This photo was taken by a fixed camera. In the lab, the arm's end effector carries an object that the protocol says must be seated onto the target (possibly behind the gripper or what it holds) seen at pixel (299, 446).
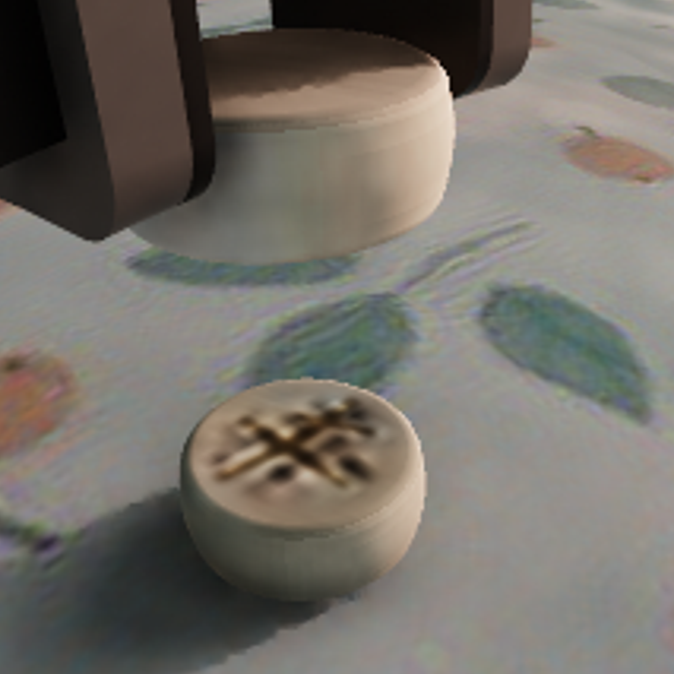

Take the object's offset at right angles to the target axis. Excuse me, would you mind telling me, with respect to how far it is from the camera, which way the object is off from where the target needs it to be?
Too near the camera
